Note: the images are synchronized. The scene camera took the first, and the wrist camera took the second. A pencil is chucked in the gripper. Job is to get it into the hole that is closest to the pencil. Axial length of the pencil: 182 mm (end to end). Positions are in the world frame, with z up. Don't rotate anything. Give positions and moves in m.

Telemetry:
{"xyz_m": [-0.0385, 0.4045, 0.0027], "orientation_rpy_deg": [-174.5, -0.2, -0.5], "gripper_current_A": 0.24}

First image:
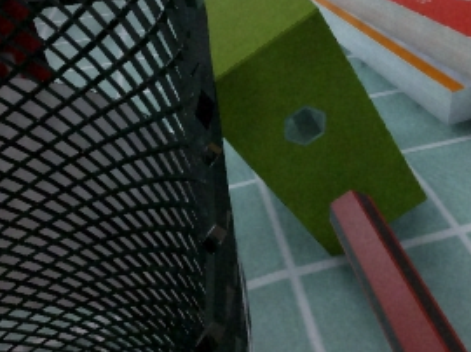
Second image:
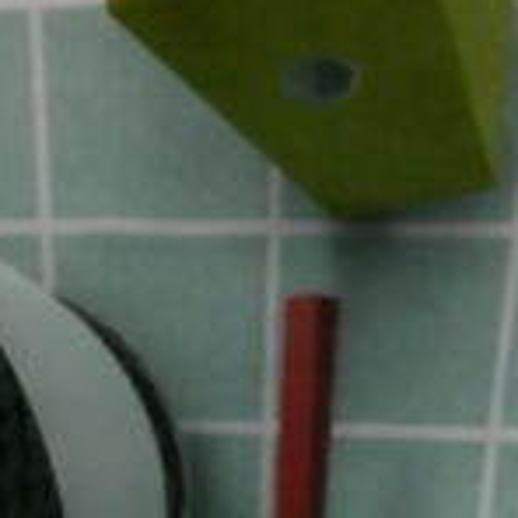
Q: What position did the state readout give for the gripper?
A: [-0.0385, 0.4045, 0.0027]
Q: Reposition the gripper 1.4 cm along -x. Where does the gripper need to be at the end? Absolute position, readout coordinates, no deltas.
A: [-0.0525, 0.4045, 0.0027]
